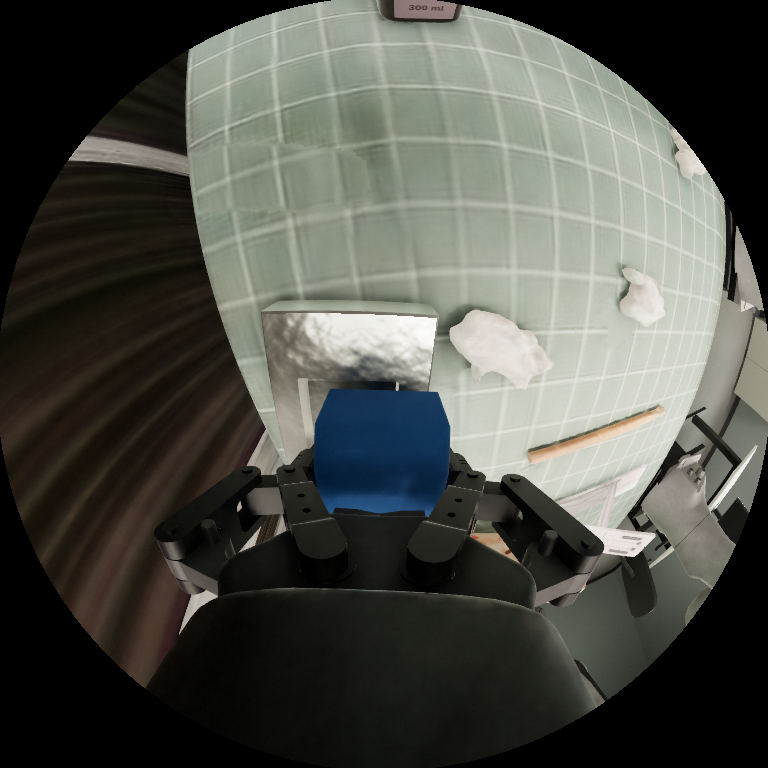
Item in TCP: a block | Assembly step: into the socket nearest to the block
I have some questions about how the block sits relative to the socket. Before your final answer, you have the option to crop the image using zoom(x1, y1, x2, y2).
zoom(250, 280, 520, 550)
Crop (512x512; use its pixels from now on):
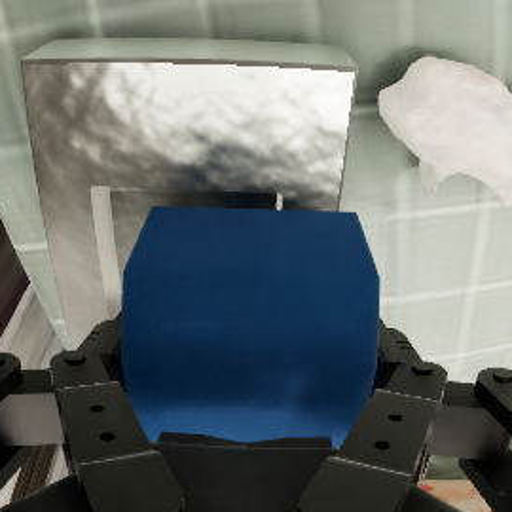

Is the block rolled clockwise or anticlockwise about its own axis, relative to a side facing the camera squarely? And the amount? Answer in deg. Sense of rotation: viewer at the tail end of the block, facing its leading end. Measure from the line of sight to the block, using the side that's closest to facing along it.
Anticlockwise, 1°

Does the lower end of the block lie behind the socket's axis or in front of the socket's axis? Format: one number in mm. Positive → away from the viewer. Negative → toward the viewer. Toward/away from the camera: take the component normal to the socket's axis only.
-6.6

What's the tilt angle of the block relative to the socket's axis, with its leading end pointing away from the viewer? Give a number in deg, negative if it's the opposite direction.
4

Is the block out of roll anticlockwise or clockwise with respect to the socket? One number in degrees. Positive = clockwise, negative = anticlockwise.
-1
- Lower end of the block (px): (251, 294)
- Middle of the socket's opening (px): (186, 268)
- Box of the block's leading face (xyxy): [150, 205, 358, 364]
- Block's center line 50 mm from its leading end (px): (247, 408)
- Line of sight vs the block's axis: 36°
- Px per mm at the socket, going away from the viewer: 2.1
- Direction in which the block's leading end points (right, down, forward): [0.02, -0.42, 0.91]
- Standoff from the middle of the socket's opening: 19.4 mm
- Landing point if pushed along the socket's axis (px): (251, 260)
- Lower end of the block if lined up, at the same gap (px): (180, 303)
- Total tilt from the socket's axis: 4°
